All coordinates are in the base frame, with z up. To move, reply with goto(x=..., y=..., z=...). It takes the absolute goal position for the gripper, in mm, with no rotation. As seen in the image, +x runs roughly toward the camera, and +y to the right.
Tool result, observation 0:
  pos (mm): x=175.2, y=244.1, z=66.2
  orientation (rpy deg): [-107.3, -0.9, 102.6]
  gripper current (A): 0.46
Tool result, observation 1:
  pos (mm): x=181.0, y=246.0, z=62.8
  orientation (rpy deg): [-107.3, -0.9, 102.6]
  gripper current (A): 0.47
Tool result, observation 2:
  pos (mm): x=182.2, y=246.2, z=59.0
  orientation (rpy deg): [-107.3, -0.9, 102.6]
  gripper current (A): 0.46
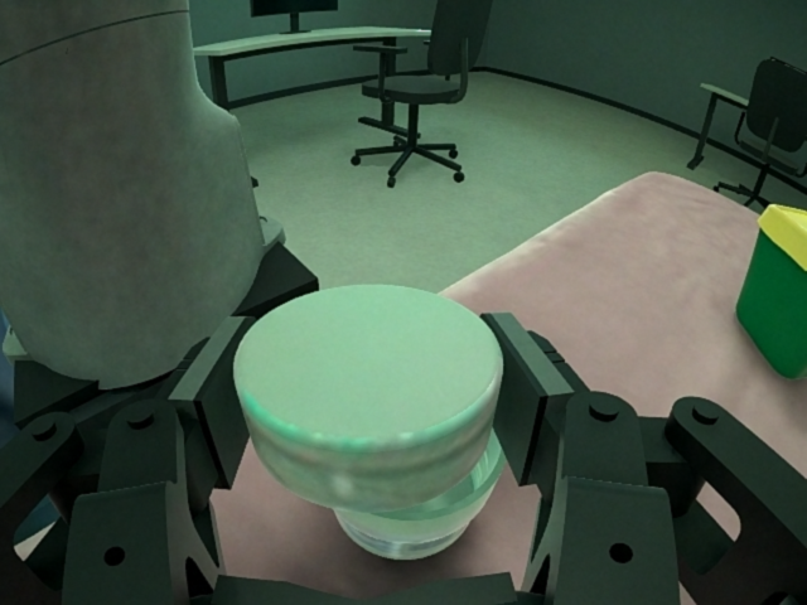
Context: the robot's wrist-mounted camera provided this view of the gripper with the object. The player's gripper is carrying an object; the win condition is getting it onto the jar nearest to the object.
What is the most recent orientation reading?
[-107.3, -0.9, 102.6]
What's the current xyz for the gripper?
x=182.2, y=246.2, z=59.0
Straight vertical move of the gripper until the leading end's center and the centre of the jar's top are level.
goto(x=182.2, y=246.2, z=51.4)
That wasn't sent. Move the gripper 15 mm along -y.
goto(x=182.2, y=231.2, z=59.0)
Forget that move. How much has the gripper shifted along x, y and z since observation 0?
x=7.0, y=2.1, z=-7.2
